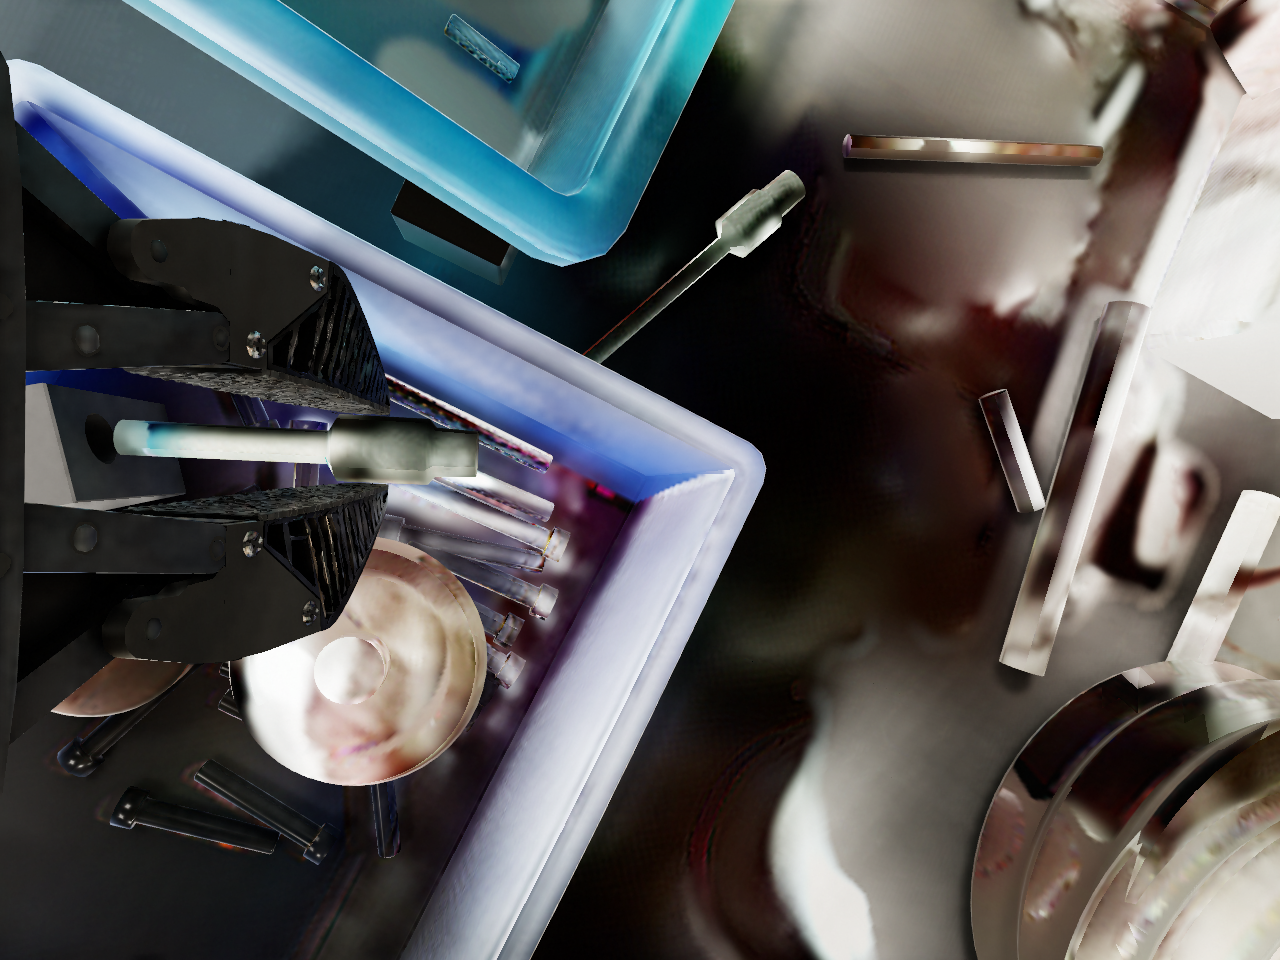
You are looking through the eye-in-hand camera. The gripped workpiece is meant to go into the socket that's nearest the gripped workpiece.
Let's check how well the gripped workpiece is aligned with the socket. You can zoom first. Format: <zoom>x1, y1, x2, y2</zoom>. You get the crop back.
<zoom>0, 320, 280, 600</zoom>
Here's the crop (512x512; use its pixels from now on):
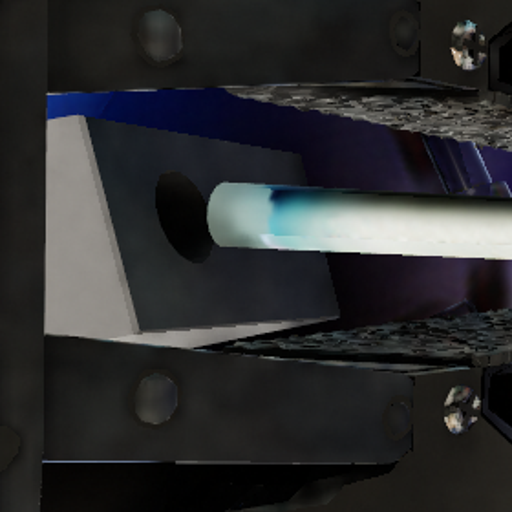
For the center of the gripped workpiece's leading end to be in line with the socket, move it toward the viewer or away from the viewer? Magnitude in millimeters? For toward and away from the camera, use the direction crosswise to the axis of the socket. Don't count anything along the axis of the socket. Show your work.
Leading end at [225, 214], socket at [185, 216]
Gap along the axis ≈ 6.0 mm
Pushed straight in, it lands at [178, 223]
Its miss has a component of 8.9 px toward the viewer
Scale that way ≈ 3.91 px/mm
Offset = 8.9 / 3.91 = 2.3 mm
So: away, 2.3 mm
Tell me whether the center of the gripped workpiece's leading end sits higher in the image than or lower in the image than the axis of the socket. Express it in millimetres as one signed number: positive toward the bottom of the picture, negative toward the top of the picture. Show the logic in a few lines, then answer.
Leading end at [225, 214], socket at [185, 216]
Gap along the axis ≈ 6.0 mm
Pushed straight in, it lands at [178, 223]
Its miss has a component of 5.5 px toward the bottom of the picture
Scale that way ≈ 7.4 px/mm
Offset = 5.5 / 7.4 = 0.7 mm
So: 0.7
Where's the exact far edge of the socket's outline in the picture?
[209, 212]
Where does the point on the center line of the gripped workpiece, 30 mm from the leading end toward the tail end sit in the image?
[456, 225]
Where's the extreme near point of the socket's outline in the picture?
[158, 221]
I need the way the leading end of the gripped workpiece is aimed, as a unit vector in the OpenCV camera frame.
[-0.99, -0.04, -0.16]
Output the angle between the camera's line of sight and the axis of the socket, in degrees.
64°
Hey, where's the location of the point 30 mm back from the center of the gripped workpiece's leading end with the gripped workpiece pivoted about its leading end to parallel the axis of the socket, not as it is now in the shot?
[451, 171]
